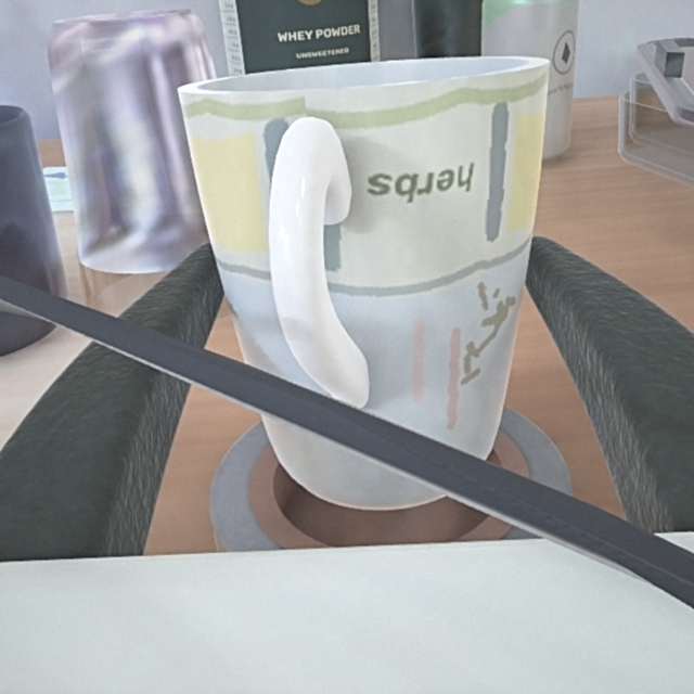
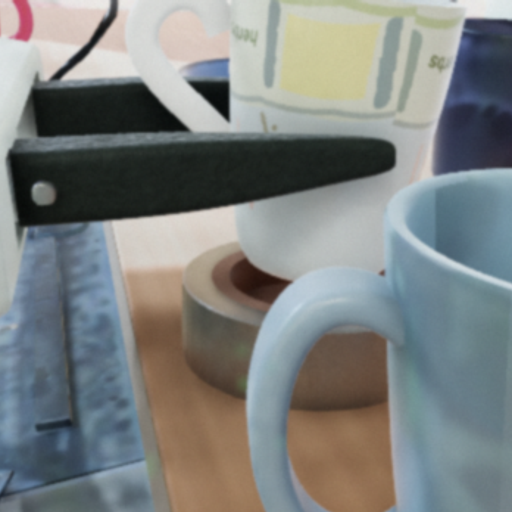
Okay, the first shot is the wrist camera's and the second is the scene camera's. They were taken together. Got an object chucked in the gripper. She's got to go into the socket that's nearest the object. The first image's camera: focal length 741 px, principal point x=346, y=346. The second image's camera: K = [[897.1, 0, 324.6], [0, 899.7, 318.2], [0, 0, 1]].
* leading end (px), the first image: x=384, y=453
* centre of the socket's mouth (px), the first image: x=387, y=472
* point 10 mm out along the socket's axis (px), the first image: x=385, y=439
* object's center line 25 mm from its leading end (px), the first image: x=379, y=361
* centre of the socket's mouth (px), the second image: x=312, y=277
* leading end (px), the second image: x=312, y=261
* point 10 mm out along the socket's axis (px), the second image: x=314, y=249
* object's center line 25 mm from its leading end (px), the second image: x=322, y=189
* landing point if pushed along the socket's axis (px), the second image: x=311, y=276
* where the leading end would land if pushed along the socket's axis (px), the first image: x=385, y=472
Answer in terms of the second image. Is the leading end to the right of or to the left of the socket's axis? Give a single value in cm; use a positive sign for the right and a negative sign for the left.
-0.03
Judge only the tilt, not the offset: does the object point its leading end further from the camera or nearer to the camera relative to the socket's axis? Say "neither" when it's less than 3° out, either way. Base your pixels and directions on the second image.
neither
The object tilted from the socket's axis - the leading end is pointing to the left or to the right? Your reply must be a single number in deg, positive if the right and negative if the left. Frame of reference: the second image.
-4
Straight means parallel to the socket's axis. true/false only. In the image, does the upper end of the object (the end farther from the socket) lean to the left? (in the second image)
false
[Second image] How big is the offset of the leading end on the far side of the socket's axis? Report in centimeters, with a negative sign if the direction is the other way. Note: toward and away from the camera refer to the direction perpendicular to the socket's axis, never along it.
0.04
